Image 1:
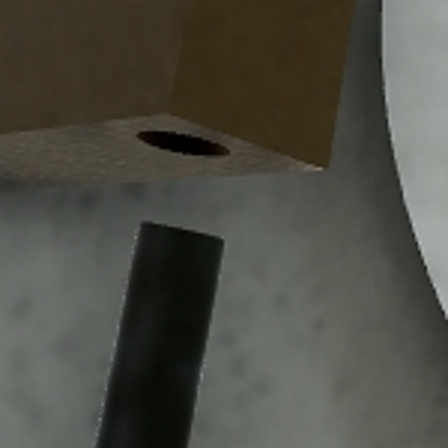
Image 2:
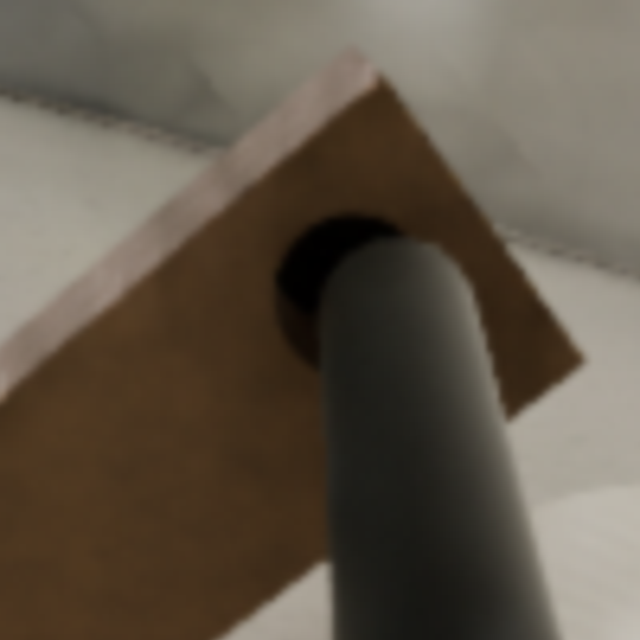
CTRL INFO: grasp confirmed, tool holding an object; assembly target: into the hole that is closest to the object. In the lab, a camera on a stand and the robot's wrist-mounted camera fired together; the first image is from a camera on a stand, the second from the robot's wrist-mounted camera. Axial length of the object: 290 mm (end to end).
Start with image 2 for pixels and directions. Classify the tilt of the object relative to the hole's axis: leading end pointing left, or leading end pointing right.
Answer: Right

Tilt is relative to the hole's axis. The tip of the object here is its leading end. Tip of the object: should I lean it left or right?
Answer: Left.

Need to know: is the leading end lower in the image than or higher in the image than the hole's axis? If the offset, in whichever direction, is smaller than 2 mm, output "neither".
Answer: neither

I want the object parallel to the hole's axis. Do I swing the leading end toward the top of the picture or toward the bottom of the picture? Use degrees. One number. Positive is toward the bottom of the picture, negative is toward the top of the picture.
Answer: 7
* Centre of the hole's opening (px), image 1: (183, 144)
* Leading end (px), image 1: (183, 227)
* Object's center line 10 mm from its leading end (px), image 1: (165, 318)
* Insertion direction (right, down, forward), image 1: [0.14, -0.92, 0.36]
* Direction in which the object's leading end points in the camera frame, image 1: [0.17, -0.96, 0.23]
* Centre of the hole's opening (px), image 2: (353, 298)
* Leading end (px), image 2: (395, 315)
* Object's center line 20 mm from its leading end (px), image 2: (411, 431)
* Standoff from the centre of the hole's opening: 10 mm
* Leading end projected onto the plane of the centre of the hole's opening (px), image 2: (384, 288)
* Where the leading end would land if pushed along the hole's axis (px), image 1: (199, 145)

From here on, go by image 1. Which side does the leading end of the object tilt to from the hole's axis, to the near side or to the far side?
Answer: Near side

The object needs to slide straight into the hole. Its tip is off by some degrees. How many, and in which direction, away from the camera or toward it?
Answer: 8 degrees, toward the camera.
